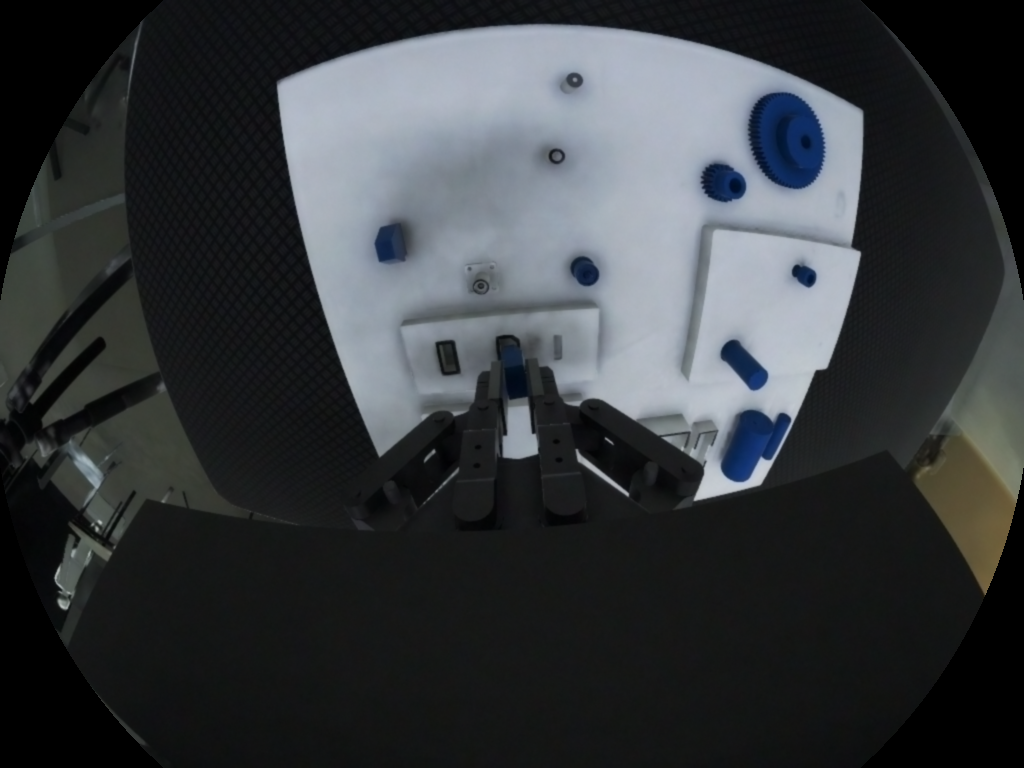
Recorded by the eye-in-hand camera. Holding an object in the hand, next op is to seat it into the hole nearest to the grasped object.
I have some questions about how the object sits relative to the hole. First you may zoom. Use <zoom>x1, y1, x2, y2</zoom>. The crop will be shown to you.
<zoom>480, 300, 580, 400</zoom>
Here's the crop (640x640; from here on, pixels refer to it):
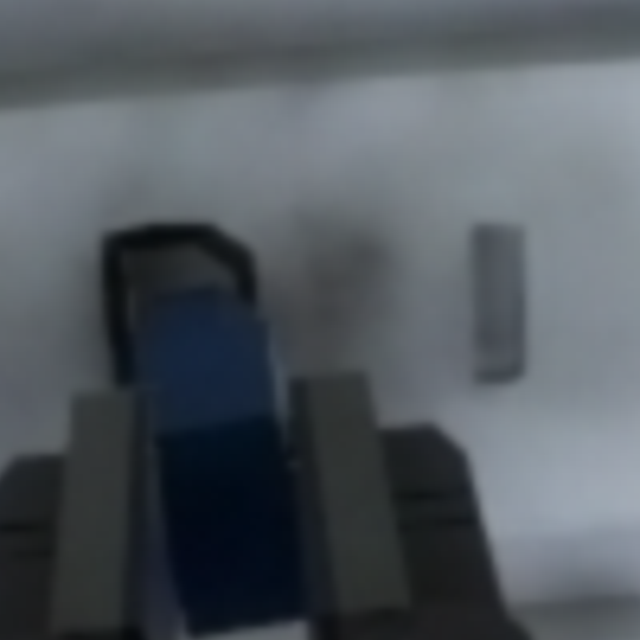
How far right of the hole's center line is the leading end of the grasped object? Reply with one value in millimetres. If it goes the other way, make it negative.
3
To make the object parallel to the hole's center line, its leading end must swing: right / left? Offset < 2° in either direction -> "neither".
neither
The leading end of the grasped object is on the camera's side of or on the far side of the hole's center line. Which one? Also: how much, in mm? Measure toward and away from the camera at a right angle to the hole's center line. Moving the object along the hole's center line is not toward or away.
0 mm
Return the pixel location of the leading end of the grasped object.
[220, 369]
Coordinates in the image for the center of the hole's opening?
[185, 335]
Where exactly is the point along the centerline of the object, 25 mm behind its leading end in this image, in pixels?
[231, 530]
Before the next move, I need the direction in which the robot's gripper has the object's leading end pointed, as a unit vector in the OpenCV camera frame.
[-0.03, -0.58, 0.81]
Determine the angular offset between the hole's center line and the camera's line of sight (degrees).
30°
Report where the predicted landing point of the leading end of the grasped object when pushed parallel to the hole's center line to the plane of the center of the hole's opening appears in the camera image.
[217, 336]
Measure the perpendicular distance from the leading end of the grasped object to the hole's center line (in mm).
3 mm
